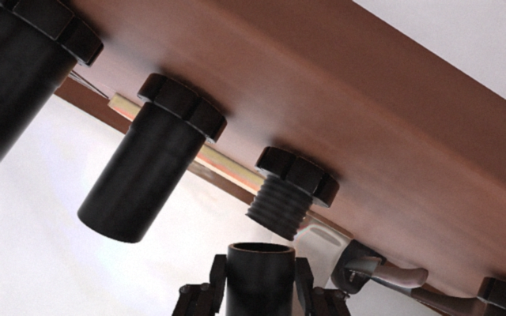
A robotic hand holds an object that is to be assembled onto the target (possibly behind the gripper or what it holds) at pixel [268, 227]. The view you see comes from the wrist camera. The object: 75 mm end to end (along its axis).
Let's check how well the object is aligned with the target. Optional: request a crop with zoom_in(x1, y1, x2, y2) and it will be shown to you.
zoom_in(180, 126, 370, 316)
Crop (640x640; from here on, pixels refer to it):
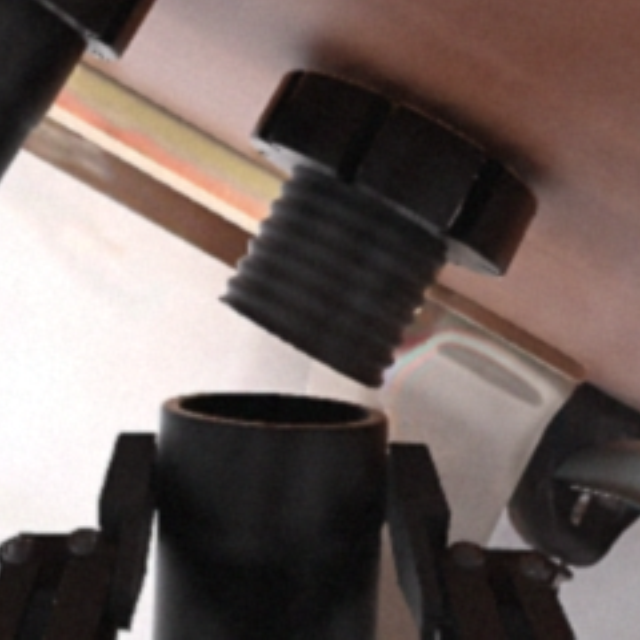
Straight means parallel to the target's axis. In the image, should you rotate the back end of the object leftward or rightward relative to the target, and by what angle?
Leftward, 27°
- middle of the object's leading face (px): (274, 407)
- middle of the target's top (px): (297, 343)
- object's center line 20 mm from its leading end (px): (269, 518)
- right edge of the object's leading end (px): (388, 415)
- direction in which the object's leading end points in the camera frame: [0.05, -0.98, 0.17]
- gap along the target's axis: 12.6 mm
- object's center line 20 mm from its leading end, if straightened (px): (221, 503)
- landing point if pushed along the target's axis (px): (306, 348)
